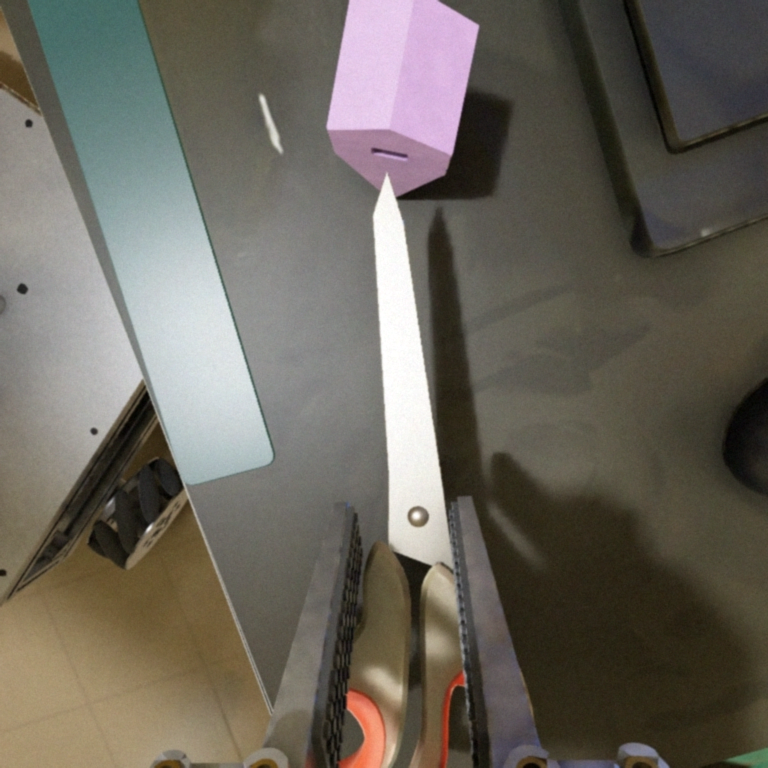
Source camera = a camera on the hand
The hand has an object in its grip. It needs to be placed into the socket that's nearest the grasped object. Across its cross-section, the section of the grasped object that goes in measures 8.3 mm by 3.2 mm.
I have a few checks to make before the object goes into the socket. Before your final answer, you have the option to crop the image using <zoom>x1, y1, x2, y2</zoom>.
<zoom>320, 110, 480, 270</zoom>
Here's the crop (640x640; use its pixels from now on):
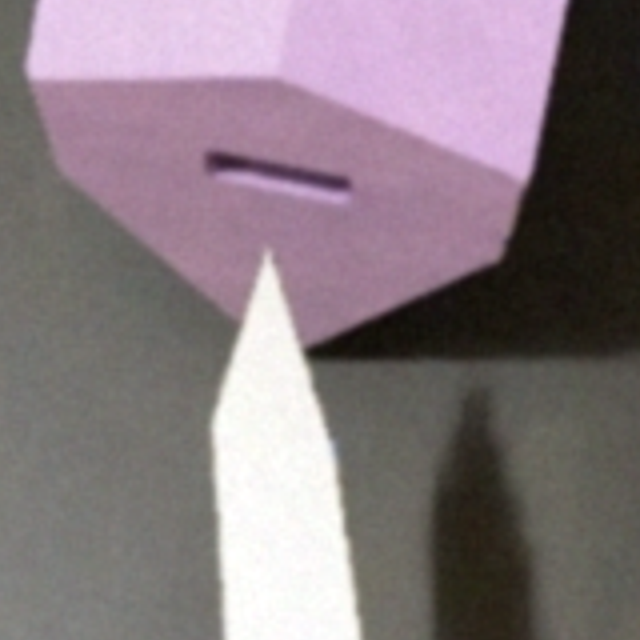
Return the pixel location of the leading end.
(268, 246)
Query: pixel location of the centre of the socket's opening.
(278, 177)
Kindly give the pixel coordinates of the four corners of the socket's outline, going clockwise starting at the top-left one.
(202, 148), (352, 179), (350, 205), (206, 176)
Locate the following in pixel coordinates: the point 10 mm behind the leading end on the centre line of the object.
(272, 380)
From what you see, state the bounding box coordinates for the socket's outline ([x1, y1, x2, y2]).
[202, 148, 352, 205]
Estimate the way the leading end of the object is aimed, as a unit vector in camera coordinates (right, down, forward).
[-0.03, -0.99, -0.11]
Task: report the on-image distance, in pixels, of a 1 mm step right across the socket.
12.9
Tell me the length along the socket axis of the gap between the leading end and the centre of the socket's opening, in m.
0.0059
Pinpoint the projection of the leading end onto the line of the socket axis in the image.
(263, 254)
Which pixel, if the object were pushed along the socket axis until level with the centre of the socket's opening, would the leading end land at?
(283, 168)
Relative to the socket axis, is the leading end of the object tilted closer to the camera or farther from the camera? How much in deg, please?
0.7° farther
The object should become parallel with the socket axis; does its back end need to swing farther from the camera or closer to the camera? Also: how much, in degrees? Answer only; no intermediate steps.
0.7° farther
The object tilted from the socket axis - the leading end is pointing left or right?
Left
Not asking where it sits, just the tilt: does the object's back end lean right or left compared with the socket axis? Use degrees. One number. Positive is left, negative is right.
-13.1
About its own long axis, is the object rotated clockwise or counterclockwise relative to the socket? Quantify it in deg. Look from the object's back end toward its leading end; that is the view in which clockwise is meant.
3.1° counterclockwise
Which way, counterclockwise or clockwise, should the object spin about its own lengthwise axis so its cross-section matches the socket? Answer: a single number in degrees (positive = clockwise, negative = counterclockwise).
+3.1
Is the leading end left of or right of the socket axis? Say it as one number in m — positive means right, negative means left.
+0.0003
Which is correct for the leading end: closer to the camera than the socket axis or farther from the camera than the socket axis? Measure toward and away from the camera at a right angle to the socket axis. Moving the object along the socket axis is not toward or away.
Closer
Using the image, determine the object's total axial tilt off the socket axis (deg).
13.1
